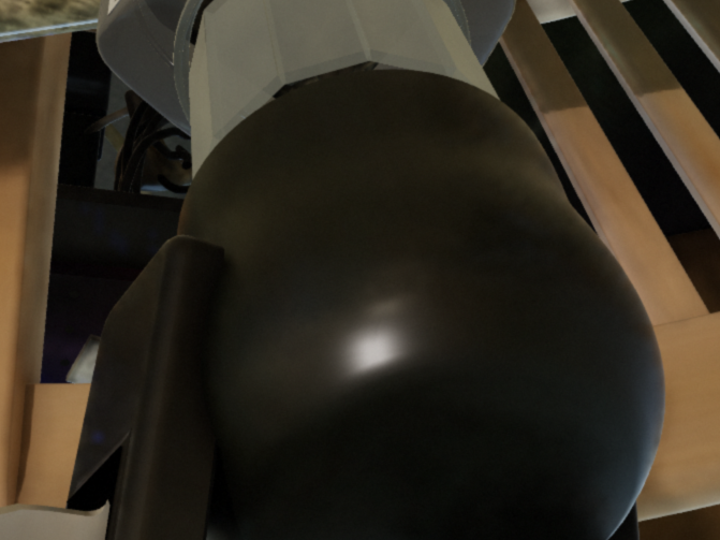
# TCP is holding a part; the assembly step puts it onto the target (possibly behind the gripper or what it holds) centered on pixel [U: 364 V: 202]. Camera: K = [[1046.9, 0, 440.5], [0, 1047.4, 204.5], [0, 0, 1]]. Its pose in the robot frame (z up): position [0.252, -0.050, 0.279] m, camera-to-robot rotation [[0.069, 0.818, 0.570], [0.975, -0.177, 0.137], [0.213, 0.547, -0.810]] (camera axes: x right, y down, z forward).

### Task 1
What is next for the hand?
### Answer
Tilt the part's rear end 2.9° towards the camera, pivoting on its leading end. Shift the part 3.0 mm towards the camera. Then push it straight on.

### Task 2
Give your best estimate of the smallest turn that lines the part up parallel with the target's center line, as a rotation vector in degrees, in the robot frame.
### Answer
[0, -3, 0]

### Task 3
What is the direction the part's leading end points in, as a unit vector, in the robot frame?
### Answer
[-0.05, -0.01, -1.00]
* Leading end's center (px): (373, 237)
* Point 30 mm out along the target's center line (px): (411, 367)
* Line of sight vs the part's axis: 39.4°
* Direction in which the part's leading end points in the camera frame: [-0.22, -0.59, 0.78]
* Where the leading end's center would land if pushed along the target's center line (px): (368, 221)
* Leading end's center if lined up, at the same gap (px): (369, 218)
